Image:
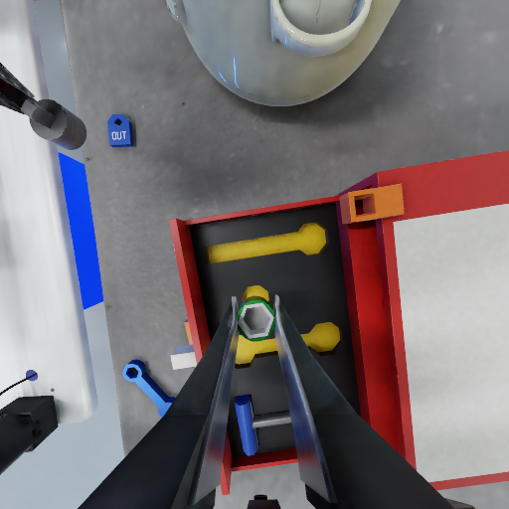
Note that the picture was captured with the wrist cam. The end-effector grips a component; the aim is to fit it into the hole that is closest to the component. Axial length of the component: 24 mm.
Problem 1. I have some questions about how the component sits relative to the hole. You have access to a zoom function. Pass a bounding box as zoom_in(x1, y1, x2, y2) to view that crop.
zoom_in(210, 240, 320, 350)
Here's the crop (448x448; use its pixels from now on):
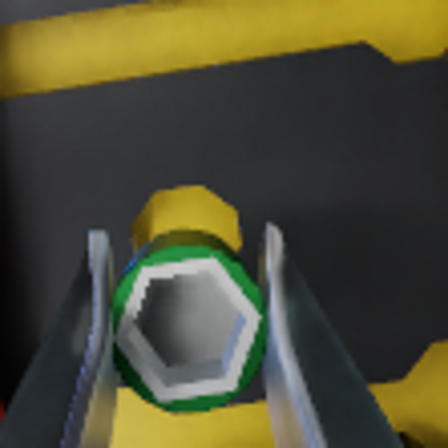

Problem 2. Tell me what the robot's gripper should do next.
Swing the component's tail end 12.8° further from the camera, pivoting on its leading end. Shift the component 0.004 m further from the camera. Then slide it straight in.
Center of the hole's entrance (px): (186, 240)
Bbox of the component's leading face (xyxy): [121, 228, 251, 362]
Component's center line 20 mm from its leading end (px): (187, 321)
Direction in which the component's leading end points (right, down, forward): [0.00, 0.14, 0.99]

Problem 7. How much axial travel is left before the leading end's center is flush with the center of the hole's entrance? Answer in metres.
Can't tell exactly at this size: about 0.030 to 0.047 m. A closer look would settle it.
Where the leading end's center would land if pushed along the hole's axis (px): (186, 224)
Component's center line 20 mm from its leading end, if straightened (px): (187, 353)
